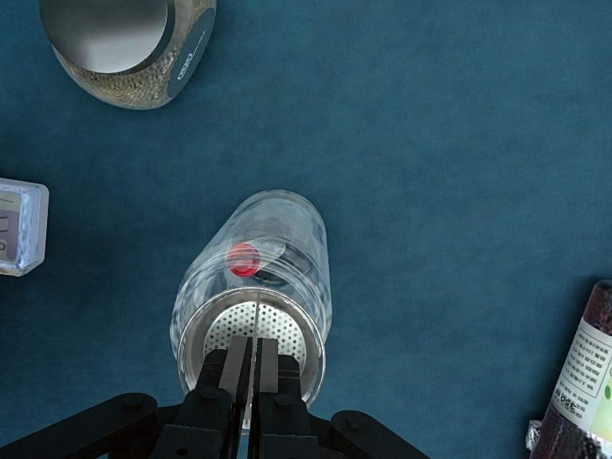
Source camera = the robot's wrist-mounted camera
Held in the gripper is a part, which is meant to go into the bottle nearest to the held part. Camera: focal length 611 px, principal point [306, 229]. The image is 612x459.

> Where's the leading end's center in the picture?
[254, 353]
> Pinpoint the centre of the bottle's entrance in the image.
[246, 335]
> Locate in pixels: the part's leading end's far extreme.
[237, 412]
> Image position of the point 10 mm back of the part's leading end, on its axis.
[251, 358]
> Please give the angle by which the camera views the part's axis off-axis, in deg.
11.2
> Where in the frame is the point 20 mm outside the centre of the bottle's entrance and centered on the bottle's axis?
[239, 356]
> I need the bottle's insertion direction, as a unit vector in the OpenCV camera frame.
[0.02, -0.19, 0.98]
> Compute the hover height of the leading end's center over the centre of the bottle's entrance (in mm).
14
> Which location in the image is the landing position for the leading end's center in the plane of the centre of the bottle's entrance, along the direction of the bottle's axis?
[258, 339]
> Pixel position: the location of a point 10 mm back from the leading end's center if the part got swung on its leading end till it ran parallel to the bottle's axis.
[251, 364]
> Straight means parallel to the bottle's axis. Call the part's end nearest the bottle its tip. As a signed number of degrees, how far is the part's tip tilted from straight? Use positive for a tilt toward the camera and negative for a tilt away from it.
-12.2°
